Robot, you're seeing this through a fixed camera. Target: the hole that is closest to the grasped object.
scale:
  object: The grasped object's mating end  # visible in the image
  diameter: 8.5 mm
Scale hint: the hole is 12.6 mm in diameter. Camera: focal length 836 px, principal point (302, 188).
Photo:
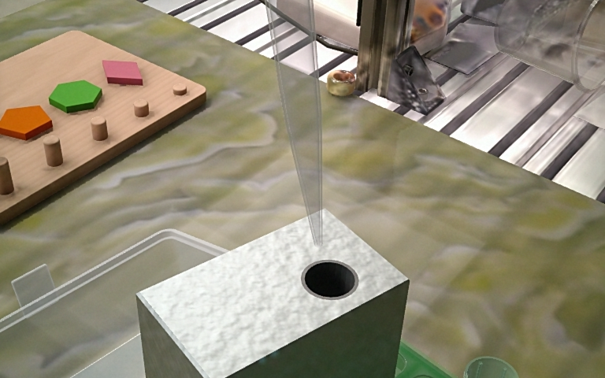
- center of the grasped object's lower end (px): (318, 244)
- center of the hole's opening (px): (329, 279)
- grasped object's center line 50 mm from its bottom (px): (296, 60)
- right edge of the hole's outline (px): (355, 281)
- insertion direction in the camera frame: [-0.04, 0.79, 0.61]
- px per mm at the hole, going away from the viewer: 2.8

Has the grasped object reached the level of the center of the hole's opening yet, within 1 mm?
no
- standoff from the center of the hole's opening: 9.6 mm
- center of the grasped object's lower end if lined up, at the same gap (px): (332, 250)
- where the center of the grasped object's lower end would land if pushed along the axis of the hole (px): (316, 273)
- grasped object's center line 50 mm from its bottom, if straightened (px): (330, 65)

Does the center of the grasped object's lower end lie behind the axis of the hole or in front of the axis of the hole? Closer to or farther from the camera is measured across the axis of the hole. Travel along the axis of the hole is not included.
behind

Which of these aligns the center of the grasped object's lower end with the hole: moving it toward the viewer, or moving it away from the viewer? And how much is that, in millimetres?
toward, 1.9 mm

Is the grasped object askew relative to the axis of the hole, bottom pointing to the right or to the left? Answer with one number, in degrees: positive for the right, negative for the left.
+8

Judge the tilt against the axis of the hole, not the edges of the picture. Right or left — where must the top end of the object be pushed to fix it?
It must be pushed to the right.

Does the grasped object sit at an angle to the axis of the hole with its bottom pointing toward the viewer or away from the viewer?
toward
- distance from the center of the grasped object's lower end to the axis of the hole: 3.9 mm
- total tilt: 9 deg
